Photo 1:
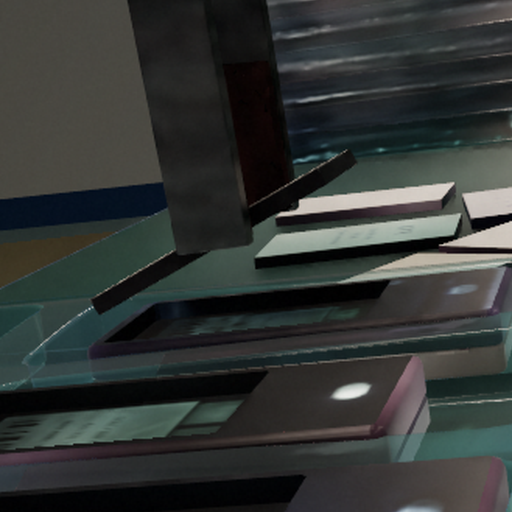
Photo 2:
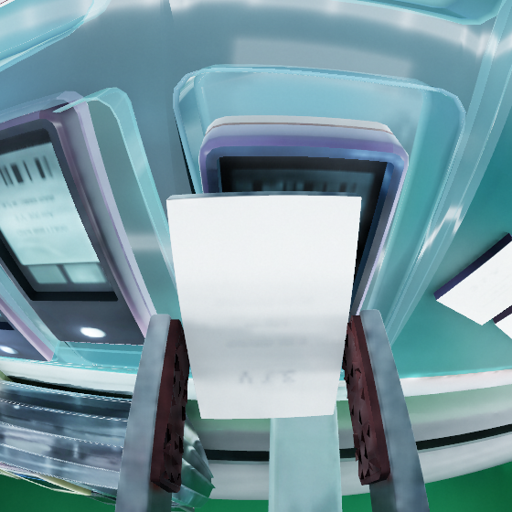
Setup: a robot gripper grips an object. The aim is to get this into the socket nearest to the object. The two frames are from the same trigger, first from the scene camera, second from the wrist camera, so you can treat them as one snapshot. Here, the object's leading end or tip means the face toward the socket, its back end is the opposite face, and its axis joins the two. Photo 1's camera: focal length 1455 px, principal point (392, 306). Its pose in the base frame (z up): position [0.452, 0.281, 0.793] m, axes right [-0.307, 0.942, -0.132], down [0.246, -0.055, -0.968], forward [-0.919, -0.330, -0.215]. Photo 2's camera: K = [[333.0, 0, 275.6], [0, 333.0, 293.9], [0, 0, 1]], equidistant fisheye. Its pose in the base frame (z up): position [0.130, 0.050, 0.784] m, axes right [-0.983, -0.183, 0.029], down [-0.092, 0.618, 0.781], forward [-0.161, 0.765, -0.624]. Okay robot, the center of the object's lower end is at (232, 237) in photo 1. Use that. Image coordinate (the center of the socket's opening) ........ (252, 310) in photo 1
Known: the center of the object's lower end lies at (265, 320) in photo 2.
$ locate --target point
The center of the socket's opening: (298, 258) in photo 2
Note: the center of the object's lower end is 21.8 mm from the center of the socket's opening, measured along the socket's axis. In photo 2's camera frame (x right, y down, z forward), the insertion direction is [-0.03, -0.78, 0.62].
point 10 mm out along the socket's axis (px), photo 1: (246, 273)
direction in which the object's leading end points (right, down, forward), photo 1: [0.50, 0.86, 0.11]
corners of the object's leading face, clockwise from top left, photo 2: (170, 195), (356, 192), (331, 404), (202, 408)
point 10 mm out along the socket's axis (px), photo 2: (301, 284)
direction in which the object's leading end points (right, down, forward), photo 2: [-0.05, -0.48, 0.88]
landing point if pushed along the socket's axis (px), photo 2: (264, 260)
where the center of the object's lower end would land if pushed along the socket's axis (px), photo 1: (245, 319)
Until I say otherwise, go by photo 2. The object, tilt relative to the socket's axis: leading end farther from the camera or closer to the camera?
farther
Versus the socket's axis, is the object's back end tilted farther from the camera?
no
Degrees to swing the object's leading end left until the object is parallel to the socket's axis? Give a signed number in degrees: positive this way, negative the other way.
-3
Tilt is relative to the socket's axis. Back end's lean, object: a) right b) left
a
